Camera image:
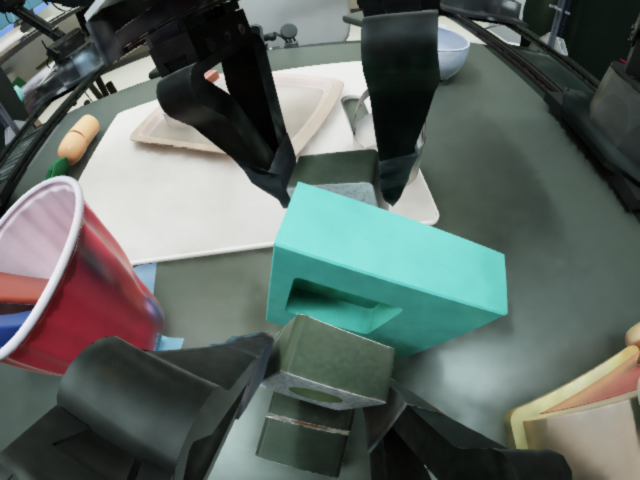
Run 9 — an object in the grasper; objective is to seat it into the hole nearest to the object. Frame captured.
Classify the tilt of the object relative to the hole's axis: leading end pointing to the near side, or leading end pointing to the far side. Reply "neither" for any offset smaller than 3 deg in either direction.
far side
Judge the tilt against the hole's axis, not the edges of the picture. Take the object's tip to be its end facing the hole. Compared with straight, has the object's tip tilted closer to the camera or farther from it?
Farther from the camera.
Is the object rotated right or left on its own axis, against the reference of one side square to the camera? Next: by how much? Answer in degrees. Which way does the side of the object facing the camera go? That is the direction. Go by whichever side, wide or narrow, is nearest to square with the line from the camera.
right, 20 deg
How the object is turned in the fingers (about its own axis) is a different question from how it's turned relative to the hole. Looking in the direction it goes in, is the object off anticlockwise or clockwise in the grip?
clockwise
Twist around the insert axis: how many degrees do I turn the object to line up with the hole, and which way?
10°, counterclockwise
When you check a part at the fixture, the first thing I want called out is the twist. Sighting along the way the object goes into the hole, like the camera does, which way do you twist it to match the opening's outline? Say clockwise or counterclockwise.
counterclockwise
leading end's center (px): [328, 342]
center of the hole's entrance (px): [337, 311]
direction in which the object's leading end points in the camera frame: [0.23, -0.74, 0.63]
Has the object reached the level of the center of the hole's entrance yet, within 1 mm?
no
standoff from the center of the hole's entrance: 13.3 mm
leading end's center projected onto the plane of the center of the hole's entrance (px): [336, 310]
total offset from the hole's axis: 0.4 mm
